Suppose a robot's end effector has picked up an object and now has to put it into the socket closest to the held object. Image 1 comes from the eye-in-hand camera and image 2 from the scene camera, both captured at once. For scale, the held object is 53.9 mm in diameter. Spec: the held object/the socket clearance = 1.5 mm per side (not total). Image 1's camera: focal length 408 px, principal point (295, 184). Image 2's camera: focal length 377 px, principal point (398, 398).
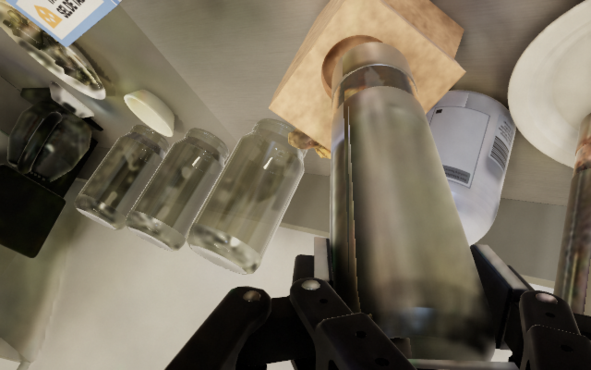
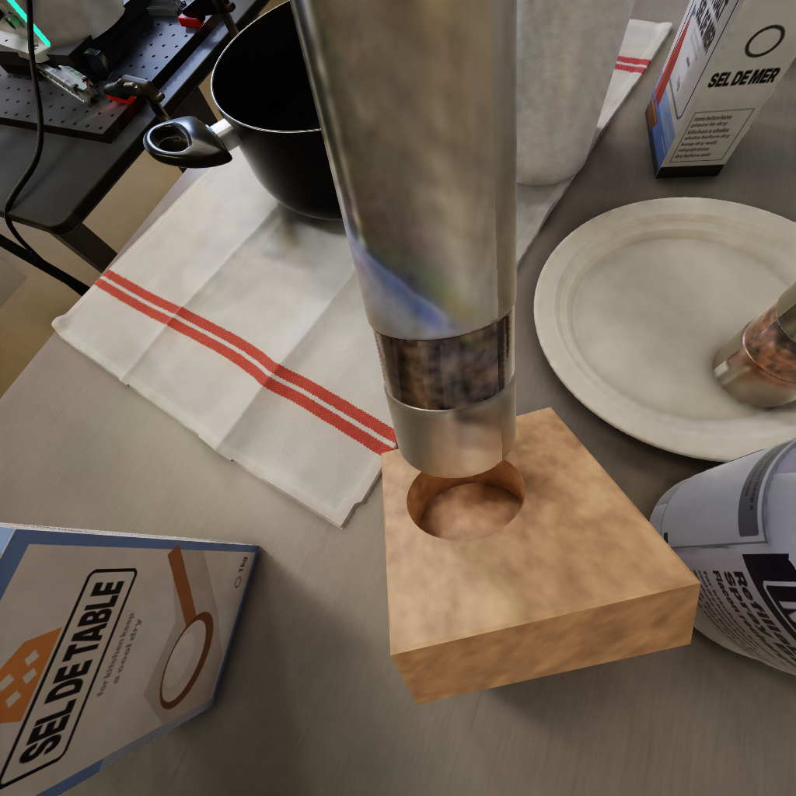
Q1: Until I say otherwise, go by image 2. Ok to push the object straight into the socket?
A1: Not yet. Swing the object's rear end 6 degrees left and 6 degrees to the far side, pivoting on its leading end. Move the object 2.9 mm left and 7.7 mm to the near side. Then guide it straight in.
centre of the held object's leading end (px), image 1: (370, 79)
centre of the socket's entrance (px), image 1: (358, 74)
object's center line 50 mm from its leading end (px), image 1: (376, 115)
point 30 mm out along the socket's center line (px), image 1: (360, 86)
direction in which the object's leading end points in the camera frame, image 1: [0.08, -0.64, 0.77]
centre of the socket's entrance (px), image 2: (463, 491)
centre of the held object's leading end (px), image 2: (455, 435)
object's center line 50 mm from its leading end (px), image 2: (443, 340)
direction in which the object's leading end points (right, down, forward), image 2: [0.18, 0.80, 0.57]
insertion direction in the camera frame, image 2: [0.28, 0.84, 0.47]
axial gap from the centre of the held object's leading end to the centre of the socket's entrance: 27.3 mm
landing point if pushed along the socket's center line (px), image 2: (466, 478)
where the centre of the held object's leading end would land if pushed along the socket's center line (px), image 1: (368, 68)
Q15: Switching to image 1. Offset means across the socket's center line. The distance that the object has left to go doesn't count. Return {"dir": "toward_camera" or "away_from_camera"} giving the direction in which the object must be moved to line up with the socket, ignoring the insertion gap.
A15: {"dir": "away_from_camera"}
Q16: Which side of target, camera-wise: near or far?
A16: Near.
